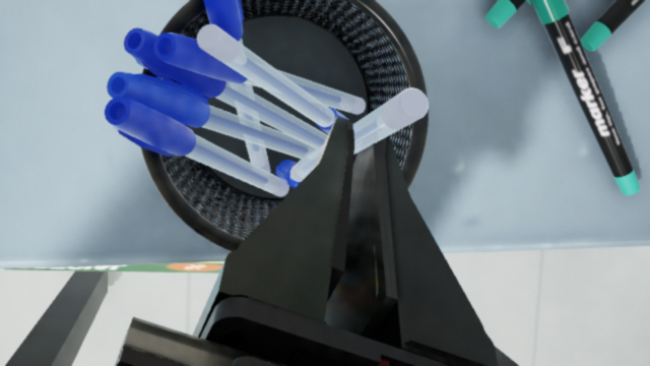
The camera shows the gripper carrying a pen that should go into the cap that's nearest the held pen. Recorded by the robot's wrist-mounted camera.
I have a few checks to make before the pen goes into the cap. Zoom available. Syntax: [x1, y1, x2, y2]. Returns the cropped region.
[230, 140, 340, 250]
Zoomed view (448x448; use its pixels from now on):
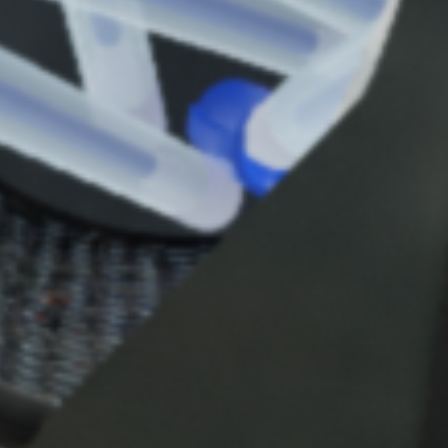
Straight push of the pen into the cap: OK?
Not yet. Tilt the pen's back end 6 degrees left and 13 degrees down in the image, pivoting on its leading end. Shift the pen 3.2 mm right. Then push it straight in.
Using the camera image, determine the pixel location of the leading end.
[248, 153]
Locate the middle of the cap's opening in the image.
[279, 151]
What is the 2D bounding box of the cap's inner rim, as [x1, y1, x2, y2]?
[241, 111, 318, 190]
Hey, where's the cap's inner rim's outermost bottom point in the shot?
[279, 191]
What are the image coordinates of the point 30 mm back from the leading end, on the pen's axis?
[325, 106]
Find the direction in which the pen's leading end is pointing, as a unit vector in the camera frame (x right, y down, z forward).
[-0.26, 0.13, 0.96]
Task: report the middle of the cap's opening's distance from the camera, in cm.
29.6 cm
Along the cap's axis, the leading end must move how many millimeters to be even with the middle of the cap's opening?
Hard to tell from nearly end-on: probably 0 to 14 mm. A look from the side would settle it.
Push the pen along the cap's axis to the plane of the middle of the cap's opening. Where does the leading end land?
[246, 152]
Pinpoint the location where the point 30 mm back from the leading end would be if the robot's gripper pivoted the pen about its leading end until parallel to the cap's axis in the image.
[291, 186]
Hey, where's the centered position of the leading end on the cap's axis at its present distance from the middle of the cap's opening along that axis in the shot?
[281, 152]
